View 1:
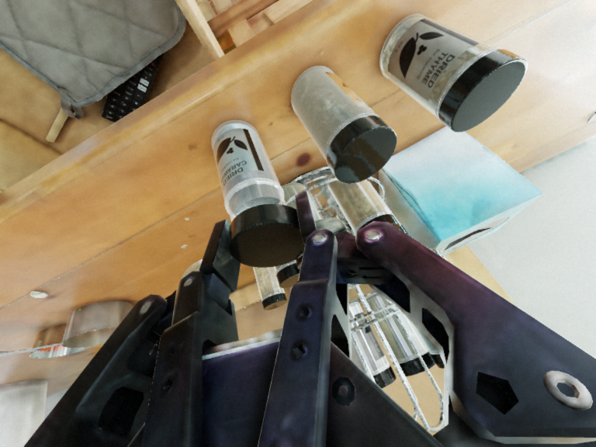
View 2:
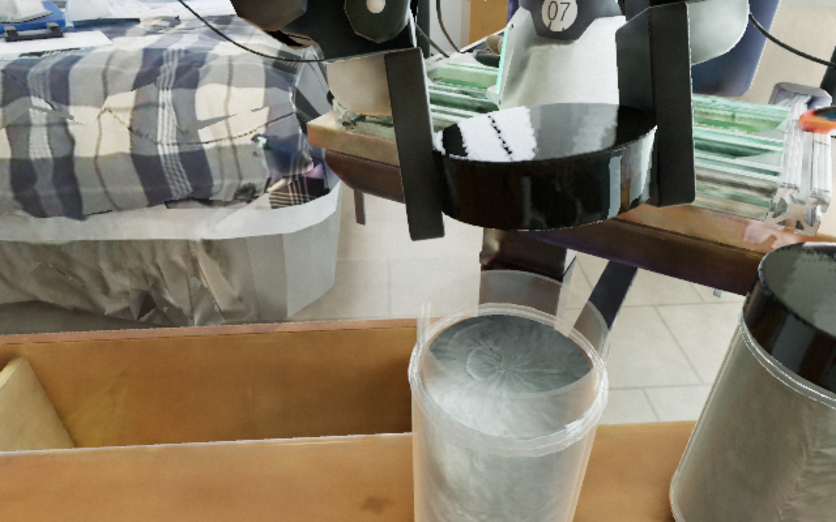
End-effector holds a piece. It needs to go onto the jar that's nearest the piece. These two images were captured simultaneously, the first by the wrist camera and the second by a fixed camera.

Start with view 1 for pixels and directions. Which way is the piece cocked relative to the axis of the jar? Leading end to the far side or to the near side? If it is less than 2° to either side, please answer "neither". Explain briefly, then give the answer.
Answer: Leading end at (269, 230)
10 mm back along its center line: (270, 244)
If it were straight, that would be at (274, 244)
The difference has a component of 0.9 px to the near side
At about 0.84 px/mm, that's 0.9 / 0.84 = 1.1 mm
Its rear end leans asin(1.1 / 10) = 6° that way, so its leading end points to the far side
Final answer: Far side

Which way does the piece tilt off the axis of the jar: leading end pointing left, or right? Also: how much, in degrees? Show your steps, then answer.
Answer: Leading end at (269, 230)
10 mm back along its center line: (270, 244)
If it were straight, that would be at (274, 244)
The difference has a component of 3.0 px left
At about 1.82 px/mm, that's 3.0 / 1.82 = 1.6 mm
Its rear end leans asin(1.6 / 10) = 9° that way, so its leading end points right
Final answer: 9° right

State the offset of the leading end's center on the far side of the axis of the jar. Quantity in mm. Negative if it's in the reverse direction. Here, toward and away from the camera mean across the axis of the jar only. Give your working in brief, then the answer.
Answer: View 1: leading end at (269, 230), jar at (260, 215)
View 2: leading end at (540, 187), jar at (511, 324)
Let g be the gap along the axis, d the offset away from view 1's camera, and s the offset to the right in view 1
s ≈ 2.4 mm
In view 1 it looks 9.7 mm out along the axis: 0.81 g + 0.59 d - 0.01 s = 9.7
In view 2 it looks 29.1 mm out along the axis: 0.76 g - 0.65 d - 0.02 s = 29.1
Solving: g = 24.1 mm, d = -16.6 mm
Final answer: -16.6
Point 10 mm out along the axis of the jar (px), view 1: (263, 226)
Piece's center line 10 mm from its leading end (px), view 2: (538, 140)
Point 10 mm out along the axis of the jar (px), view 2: (515, 287)
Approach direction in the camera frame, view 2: [0.01, 0.82, 0.57]
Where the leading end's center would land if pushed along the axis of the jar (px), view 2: (528, 280)
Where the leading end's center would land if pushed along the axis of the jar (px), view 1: (258, 199)

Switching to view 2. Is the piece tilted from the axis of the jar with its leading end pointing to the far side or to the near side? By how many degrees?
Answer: 6° to the near side

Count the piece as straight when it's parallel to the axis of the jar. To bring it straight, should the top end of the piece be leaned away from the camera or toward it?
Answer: Lean it 6 degrees toward the camera.
